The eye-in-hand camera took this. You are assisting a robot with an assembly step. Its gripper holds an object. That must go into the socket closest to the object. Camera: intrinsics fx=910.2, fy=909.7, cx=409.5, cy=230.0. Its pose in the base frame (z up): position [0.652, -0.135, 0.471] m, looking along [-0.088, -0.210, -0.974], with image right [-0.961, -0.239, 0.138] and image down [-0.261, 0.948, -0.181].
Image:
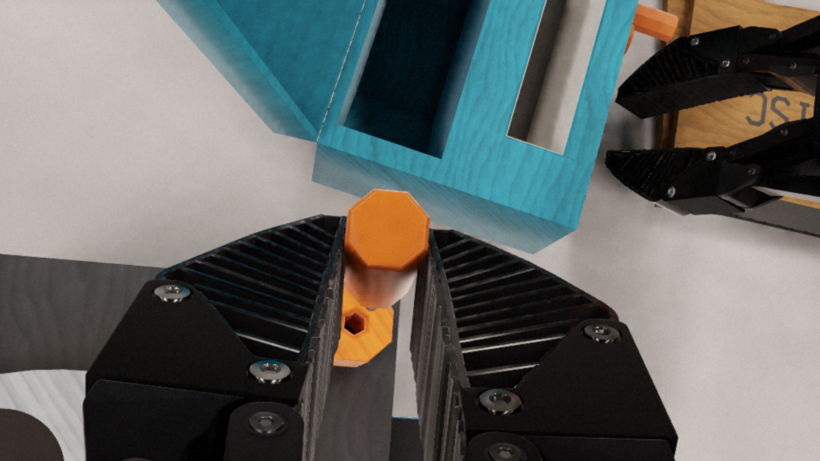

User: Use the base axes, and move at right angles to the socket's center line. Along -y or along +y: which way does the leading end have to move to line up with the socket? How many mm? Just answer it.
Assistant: 3.8 mm +y
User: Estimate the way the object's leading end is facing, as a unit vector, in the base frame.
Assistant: [-0.07, 0.01, -1.00]
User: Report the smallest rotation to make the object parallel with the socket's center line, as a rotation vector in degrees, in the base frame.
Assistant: [-1, -4, 0]
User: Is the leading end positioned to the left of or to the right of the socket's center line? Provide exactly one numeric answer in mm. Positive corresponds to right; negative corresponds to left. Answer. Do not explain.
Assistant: 2.9
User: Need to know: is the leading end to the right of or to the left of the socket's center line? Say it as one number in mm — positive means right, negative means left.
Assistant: 2.9
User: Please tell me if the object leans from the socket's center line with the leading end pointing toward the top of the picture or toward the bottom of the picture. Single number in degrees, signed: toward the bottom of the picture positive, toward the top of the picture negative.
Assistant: 2
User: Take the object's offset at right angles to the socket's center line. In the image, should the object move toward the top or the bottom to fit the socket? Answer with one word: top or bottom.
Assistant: bottom
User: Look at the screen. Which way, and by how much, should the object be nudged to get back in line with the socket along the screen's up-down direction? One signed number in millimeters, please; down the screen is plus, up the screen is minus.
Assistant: +3.2 mm
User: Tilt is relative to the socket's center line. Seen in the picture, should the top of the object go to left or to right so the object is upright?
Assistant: right
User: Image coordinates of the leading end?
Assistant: [371, 305]
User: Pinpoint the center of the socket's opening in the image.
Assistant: [355, 322]
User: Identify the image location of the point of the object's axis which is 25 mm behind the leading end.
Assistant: [374, 292]
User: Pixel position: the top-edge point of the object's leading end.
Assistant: [371, 299]
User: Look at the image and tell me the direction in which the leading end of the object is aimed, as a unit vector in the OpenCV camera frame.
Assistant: [-0.07, 0.21, 0.97]
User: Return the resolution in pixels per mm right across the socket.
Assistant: 3.4
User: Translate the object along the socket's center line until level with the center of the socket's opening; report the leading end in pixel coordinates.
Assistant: [365, 311]
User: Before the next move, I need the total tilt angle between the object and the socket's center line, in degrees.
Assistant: 4
